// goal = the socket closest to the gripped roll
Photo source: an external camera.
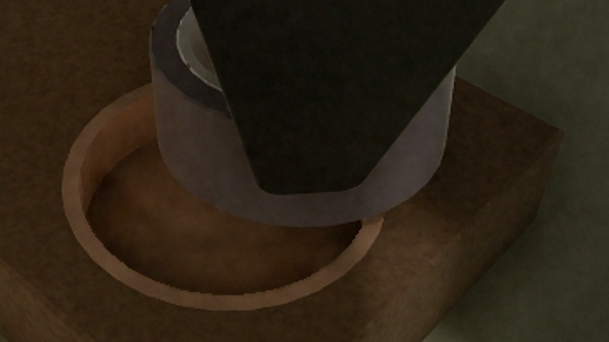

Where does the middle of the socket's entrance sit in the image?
(223, 176)
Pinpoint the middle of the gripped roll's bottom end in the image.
(298, 129)
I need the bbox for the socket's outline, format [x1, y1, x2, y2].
[78, 81, 370, 294]
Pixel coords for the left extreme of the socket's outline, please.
(80, 167)
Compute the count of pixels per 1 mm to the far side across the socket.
5.7
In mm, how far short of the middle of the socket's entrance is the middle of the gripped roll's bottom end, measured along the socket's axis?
3.6 mm
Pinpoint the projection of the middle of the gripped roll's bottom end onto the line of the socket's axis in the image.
(223, 156)
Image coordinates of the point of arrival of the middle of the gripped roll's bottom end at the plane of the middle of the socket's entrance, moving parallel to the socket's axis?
(297, 148)
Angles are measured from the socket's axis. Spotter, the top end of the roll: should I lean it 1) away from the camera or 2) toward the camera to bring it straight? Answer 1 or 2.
2
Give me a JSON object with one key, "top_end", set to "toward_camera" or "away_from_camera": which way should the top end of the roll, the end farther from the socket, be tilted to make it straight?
{"top_end": "toward_camera"}
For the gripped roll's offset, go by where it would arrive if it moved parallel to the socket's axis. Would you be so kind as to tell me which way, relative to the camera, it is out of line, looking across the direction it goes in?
Away from the camera
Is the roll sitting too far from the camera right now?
Yes
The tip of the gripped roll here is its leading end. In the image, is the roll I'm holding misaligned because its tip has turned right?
Yes
